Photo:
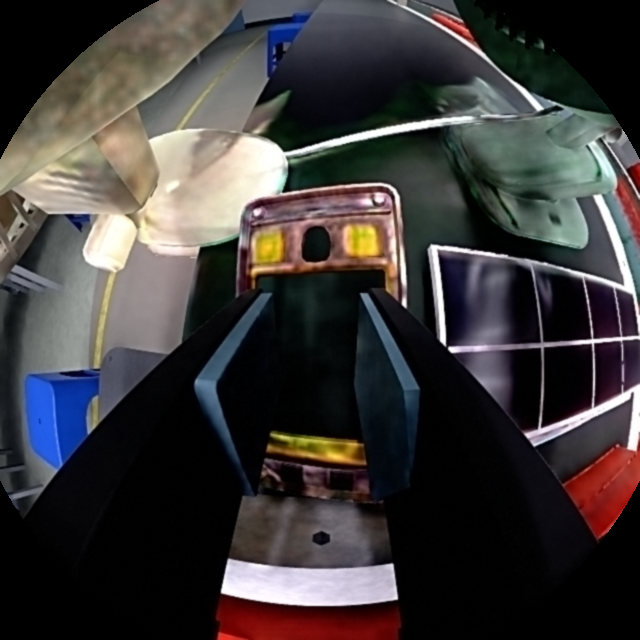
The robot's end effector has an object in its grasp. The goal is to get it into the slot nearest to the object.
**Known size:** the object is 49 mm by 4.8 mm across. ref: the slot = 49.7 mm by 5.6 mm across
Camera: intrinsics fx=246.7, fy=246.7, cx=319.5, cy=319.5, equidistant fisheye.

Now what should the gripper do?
Swing the object's back end 6.9° towards the camera, pivoting on its leading end. Turn it 12.9° counterclockwise, as seen from its back end. Shift the object 2 mm right and 3 mm away from the camera. Then guide it straight in.
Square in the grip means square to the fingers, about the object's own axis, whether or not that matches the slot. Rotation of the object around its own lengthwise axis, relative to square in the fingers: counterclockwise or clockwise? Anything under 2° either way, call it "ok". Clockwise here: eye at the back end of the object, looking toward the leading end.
Clockwise
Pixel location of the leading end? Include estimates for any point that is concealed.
[316, 493]
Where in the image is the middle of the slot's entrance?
[322, 492]
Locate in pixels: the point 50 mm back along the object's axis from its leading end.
[315, 343]
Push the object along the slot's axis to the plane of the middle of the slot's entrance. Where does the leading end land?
[316, 498]
